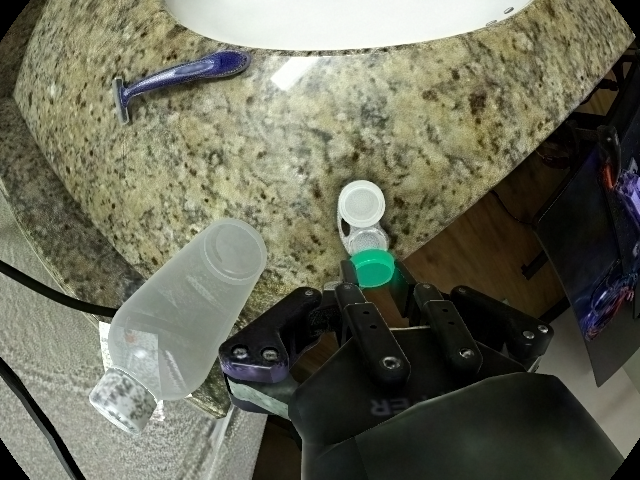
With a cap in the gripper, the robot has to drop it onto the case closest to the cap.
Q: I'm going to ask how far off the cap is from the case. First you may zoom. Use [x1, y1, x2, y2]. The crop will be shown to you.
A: [320, 220, 420, 320]
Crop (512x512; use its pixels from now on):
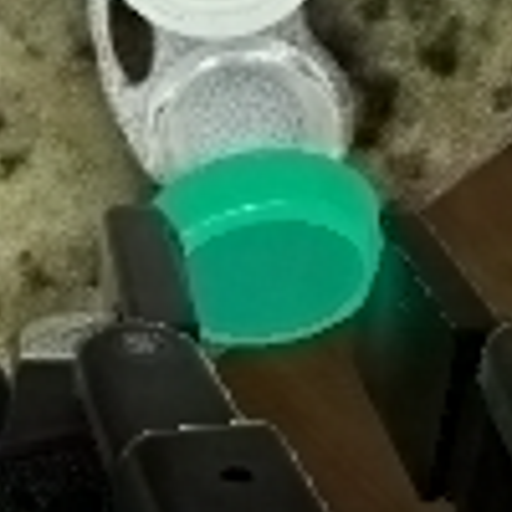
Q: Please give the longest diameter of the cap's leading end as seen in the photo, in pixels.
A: 240 px
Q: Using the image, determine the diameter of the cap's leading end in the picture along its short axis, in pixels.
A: 148 px
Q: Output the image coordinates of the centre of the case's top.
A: (246, 142)
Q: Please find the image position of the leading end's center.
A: (259, 228)
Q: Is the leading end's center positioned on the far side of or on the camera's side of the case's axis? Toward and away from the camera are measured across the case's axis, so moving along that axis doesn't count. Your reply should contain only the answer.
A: Far side
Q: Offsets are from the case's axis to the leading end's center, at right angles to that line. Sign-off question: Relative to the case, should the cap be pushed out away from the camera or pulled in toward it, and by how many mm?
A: In toward the camera, 3.8 mm
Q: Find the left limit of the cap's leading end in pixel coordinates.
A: (141, 246)
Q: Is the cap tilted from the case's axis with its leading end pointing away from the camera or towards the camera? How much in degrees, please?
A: Towards, 20°
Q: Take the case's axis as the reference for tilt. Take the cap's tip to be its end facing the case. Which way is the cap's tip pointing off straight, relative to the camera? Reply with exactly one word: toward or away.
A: toward
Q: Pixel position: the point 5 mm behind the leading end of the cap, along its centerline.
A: (264, 259)
